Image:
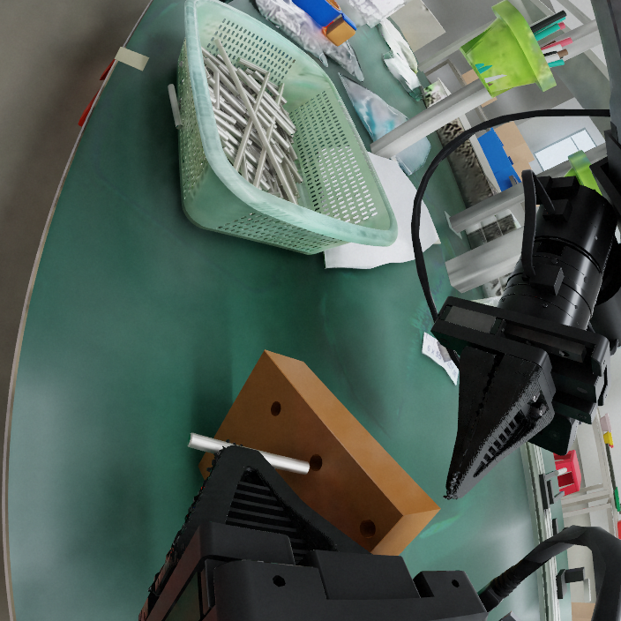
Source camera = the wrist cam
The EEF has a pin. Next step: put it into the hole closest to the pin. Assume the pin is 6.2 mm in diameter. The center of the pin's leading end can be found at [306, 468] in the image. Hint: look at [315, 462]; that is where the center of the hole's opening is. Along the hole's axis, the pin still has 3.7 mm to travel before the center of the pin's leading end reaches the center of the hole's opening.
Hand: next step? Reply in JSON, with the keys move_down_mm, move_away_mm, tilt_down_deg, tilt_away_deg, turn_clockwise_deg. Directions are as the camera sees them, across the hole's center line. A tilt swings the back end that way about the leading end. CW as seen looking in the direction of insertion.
{"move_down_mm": -2.8, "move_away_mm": -1.9, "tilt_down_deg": 8, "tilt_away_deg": -16, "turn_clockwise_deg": 0}

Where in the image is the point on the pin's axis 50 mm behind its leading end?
[200, 442]

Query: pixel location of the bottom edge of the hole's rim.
[315, 471]

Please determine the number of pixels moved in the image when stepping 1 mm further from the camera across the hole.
1.6

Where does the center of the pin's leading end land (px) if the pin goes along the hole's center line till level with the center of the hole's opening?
[312, 468]

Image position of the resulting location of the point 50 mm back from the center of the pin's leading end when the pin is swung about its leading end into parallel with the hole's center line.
[212, 461]

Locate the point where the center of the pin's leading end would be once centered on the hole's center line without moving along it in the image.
[310, 462]
